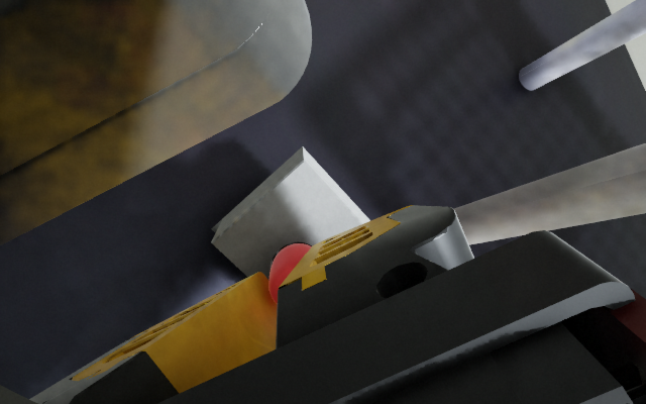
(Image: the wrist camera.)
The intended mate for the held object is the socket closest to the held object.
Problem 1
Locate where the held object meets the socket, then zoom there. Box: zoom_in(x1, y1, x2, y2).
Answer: zoom_in(250, 190, 380, 320)
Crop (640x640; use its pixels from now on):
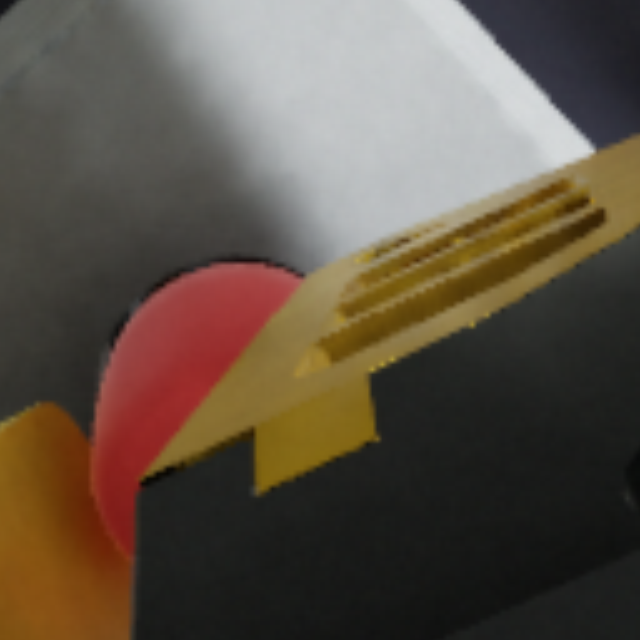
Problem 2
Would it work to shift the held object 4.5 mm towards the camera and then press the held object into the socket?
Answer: No. That move goes the wrong way. Tilt the held object's back end 3° right and 3° away from the camera, pivoting on its leading end. Move the held object 4.5 mm away from the camera. Then push it straight in.
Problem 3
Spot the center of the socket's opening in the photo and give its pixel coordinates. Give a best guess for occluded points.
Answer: (235, 382)
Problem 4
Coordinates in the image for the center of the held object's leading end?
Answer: (242, 387)
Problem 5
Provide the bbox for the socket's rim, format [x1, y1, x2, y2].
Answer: [98, 256, 371, 504]
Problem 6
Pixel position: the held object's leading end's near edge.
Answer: (240, 259)
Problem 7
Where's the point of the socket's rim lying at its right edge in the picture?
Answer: (372, 379)
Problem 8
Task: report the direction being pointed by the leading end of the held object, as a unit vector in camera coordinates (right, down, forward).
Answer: [-0.01, -0.23, 0.97]
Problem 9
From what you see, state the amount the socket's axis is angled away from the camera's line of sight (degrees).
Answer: 25°
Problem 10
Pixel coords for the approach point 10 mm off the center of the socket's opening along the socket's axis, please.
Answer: (236, 452)
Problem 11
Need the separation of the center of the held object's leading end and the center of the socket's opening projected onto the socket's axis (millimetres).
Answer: 10.1 mm
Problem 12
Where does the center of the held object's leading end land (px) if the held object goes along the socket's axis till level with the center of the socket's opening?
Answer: (240, 319)
